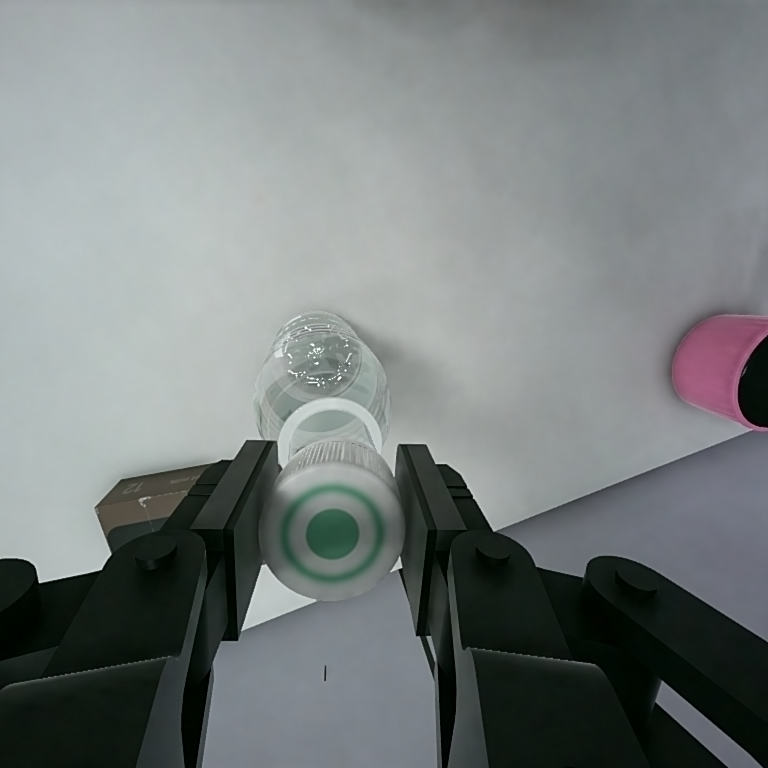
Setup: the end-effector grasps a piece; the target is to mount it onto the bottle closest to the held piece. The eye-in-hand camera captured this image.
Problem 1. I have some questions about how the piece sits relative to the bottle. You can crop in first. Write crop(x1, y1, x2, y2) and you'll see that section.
crop(230, 370, 420, 560)
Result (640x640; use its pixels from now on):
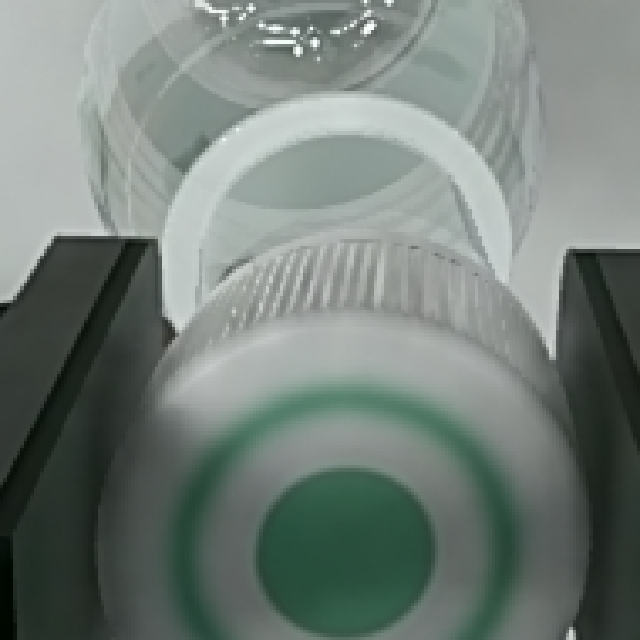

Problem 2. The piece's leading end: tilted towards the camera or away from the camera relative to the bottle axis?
away

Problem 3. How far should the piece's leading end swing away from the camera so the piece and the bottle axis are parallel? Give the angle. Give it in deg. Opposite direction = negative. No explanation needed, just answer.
-10

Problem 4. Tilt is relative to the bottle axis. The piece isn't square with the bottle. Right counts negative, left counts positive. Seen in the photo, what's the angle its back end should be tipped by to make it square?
-6°

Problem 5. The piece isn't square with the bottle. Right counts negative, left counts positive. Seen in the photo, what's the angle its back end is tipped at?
6°

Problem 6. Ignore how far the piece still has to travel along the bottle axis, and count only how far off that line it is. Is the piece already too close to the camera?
No

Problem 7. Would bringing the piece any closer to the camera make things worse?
No
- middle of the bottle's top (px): (356, 356)
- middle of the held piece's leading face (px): (360, 424)
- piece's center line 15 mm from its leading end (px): (350, 517)
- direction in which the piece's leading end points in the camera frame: [-0.08, -0.11, 0.99]

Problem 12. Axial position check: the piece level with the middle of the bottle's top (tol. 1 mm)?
no
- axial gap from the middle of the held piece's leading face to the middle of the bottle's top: 7.0 mm
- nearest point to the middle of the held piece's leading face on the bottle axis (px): (363, 402)
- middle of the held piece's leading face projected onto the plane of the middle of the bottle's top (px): (353, 377)
